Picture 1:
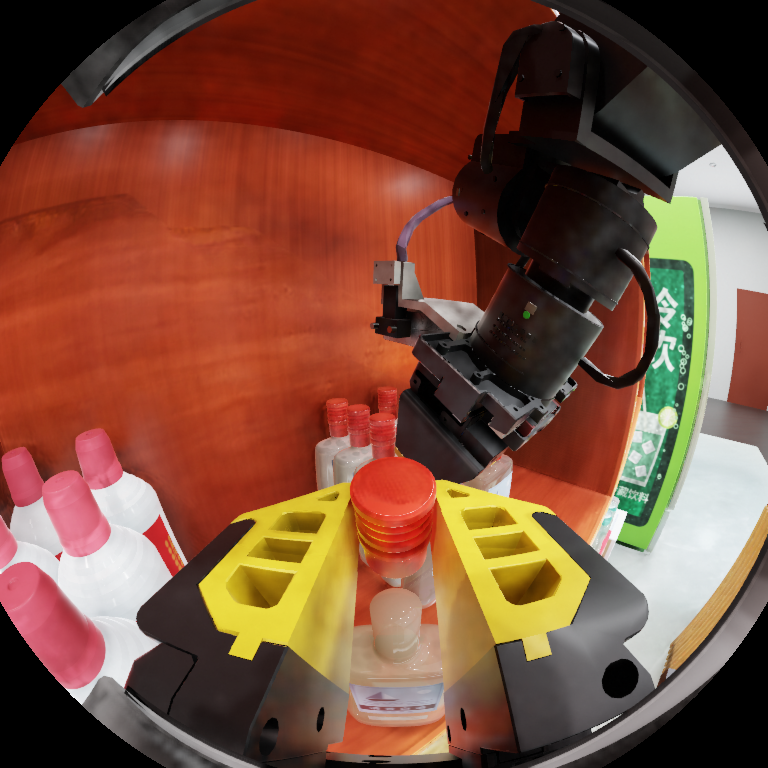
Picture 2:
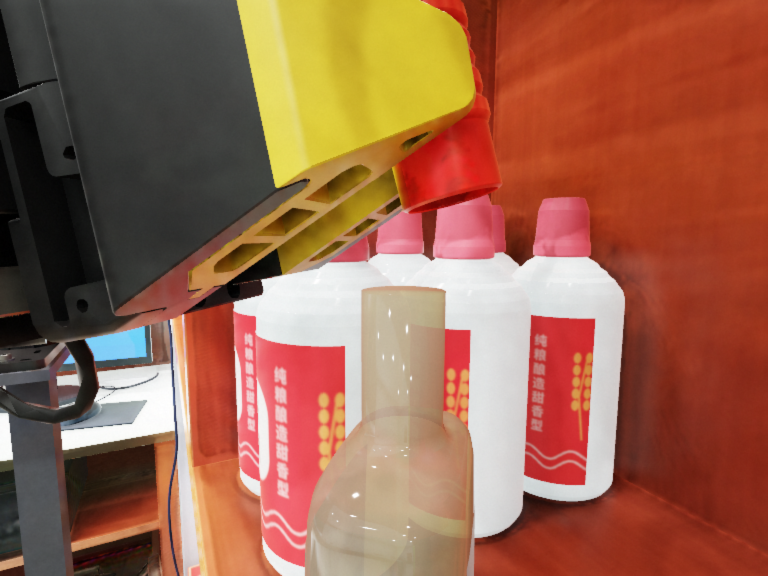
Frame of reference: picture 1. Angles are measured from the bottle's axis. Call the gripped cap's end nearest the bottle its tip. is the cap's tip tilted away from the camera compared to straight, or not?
yes
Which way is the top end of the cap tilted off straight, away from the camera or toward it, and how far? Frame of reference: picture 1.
Toward the camera, 15 degrees
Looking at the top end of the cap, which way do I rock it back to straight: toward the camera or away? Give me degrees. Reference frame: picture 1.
Away from the camera, 15°
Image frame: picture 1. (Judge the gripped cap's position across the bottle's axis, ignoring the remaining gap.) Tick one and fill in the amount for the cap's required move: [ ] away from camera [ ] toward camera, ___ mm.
Toward camera, 10.3 mm
